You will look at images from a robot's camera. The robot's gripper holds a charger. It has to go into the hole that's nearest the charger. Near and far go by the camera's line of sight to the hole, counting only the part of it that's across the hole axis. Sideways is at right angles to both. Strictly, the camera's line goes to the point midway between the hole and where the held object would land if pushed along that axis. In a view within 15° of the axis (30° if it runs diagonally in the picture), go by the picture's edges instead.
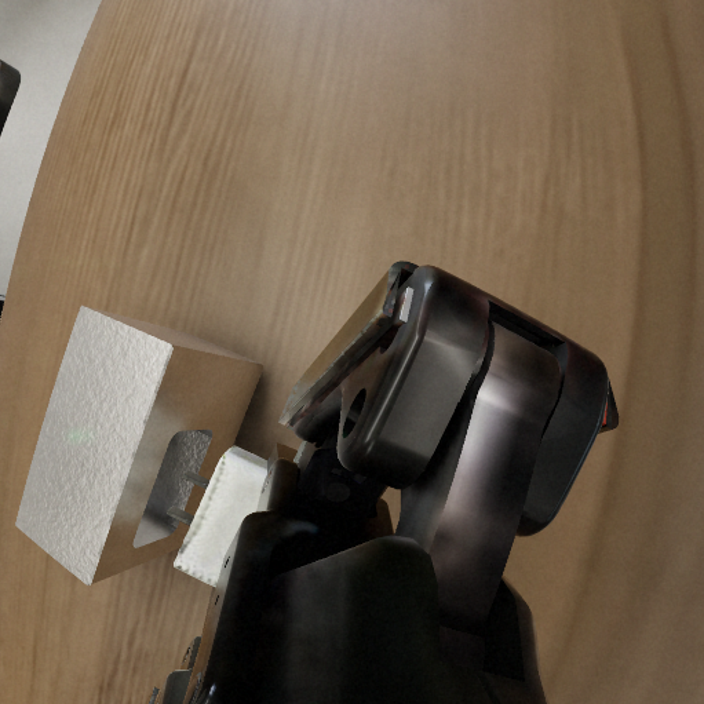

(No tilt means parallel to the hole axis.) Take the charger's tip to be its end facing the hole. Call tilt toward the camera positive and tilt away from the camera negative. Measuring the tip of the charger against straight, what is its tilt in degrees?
+16°
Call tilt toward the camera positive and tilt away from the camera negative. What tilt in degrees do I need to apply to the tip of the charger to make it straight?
-16°
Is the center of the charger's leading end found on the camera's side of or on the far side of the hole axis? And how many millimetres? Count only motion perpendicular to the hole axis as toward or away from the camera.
Camera's side, 10 mm
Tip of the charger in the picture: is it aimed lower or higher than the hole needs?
lower
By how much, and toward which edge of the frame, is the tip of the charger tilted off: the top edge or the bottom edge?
4° toward the bottom edge
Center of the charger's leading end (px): (176, 491)
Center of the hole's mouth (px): (174, 488)
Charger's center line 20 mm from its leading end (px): (237, 520)
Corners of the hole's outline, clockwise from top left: (173, 431), (216, 428), (174, 533), (129, 550)
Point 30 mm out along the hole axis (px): (252, 533)
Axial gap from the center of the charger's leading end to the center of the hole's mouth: 6 mm
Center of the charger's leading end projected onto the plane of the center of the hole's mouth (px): (161, 482)
